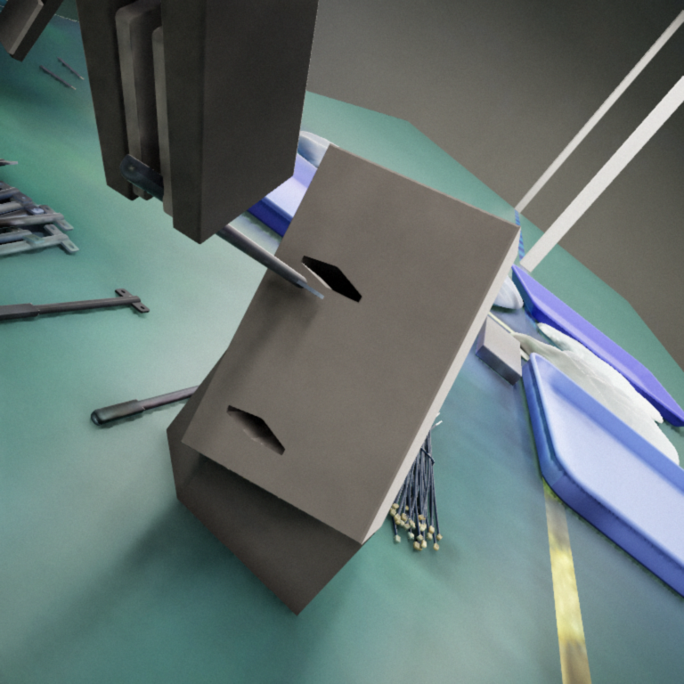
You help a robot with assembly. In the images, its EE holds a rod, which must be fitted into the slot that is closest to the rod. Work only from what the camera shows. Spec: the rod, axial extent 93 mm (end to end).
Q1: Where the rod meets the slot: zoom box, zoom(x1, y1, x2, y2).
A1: zoom(230, 180, 420, 370)
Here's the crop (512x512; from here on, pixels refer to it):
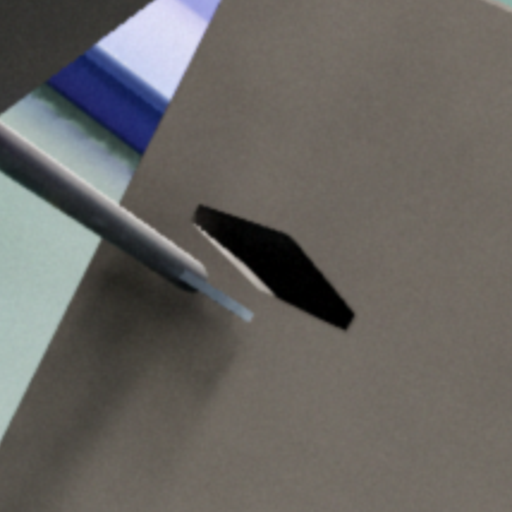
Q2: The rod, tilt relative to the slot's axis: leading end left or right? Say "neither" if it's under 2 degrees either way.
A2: right
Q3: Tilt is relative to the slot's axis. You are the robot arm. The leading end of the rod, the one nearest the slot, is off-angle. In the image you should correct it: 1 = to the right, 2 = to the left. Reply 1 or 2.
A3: 2
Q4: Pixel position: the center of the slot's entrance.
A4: (274, 262)
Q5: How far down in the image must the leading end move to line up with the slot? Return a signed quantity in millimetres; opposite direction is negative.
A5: -1.5
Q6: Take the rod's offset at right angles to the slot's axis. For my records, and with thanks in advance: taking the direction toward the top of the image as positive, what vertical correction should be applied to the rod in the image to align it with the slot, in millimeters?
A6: +1.5 mm
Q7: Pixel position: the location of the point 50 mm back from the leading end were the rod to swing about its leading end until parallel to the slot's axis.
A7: (37, 168)
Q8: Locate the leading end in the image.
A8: (188, 275)
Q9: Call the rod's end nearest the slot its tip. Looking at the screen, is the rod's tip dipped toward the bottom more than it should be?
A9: Yes
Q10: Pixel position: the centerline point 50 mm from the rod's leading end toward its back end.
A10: (5, 150)
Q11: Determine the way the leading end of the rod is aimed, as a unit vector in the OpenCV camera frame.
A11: [0.26, 0.13, 0.96]
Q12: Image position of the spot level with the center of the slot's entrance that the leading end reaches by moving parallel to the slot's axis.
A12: (194, 278)
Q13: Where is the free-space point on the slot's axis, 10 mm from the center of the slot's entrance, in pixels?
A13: (253, 244)
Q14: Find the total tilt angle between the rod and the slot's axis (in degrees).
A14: 4 degrees
